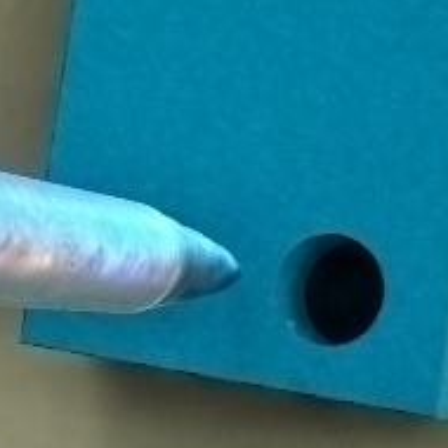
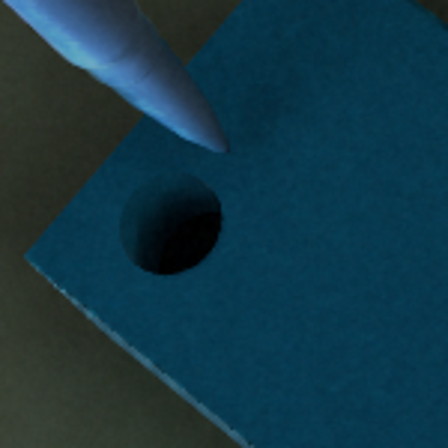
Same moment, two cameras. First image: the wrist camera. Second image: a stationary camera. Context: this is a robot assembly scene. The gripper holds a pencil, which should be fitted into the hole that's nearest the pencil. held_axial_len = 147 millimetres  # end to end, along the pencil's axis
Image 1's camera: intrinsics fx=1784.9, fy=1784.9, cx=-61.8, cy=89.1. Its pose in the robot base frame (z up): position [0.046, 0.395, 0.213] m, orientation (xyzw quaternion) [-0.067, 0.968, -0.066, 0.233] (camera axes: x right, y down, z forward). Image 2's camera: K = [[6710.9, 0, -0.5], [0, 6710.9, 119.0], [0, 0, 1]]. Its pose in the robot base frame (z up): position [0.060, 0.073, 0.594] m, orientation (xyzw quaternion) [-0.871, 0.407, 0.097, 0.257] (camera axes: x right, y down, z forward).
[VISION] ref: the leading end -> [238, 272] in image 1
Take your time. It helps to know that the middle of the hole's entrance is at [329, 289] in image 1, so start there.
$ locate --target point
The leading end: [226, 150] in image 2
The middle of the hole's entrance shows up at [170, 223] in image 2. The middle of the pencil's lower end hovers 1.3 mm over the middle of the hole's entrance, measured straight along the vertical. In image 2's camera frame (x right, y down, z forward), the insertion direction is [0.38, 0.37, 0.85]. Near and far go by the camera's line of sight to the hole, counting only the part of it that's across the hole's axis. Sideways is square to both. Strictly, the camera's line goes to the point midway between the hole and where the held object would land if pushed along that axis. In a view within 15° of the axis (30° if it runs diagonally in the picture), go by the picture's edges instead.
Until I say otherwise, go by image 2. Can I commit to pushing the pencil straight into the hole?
Not yet. Shift the pencil 9 mm left. Then guide it straight in.
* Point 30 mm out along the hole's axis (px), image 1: [235, 267]
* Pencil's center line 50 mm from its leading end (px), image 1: [38, 238]
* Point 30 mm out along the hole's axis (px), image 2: [53, 106]
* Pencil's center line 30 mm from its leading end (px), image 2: [105, 30]
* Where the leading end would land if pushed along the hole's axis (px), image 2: [231, 155]
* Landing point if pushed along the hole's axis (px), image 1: [242, 273]
